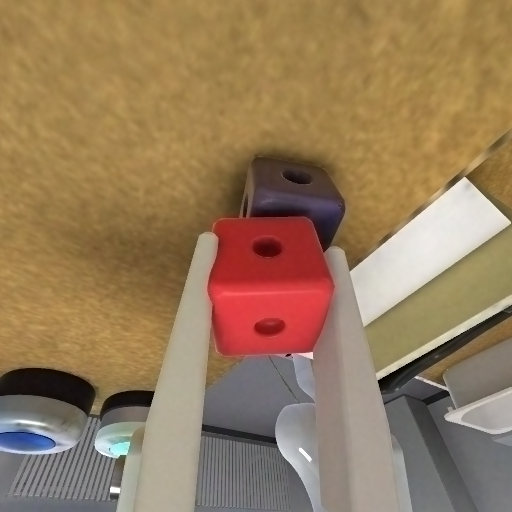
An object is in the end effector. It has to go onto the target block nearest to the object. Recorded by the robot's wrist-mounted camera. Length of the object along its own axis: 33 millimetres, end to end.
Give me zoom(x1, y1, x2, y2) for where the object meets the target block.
zoom(160, 140, 430, 410)
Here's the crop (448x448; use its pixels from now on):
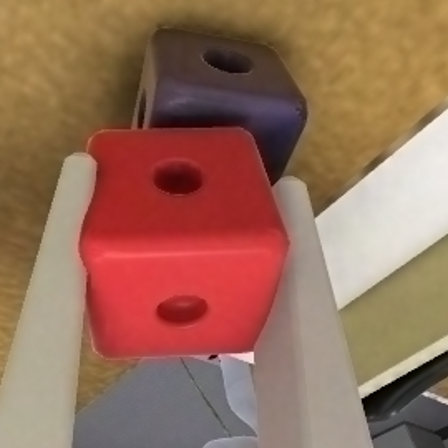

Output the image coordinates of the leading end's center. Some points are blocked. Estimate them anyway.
(168, 185)

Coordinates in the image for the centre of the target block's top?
(218, 163)

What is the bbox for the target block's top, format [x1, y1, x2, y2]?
[134, 88, 314, 222]

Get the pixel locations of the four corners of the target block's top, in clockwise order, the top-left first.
(162, 88), (314, 111), (262, 222), (134, 209)

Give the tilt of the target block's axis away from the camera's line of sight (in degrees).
39

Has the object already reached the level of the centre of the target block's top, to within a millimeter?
no

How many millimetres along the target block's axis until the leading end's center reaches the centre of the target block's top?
3.6 mm

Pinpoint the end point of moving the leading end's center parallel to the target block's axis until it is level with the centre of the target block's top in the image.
(167, 175)

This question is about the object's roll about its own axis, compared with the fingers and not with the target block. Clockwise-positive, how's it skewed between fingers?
-9°

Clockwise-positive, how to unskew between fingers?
+9°

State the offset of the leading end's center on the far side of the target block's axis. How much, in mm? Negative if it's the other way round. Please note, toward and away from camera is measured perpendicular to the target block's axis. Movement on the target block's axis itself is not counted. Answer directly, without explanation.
0.7

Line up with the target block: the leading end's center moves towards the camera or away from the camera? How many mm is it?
0.7 mm towards

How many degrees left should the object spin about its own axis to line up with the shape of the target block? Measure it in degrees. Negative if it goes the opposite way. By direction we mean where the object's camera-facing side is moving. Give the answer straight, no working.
-11

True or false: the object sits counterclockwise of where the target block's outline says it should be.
True.

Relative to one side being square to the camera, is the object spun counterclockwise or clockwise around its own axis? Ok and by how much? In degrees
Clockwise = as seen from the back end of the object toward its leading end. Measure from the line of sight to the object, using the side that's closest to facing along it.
6° clockwise
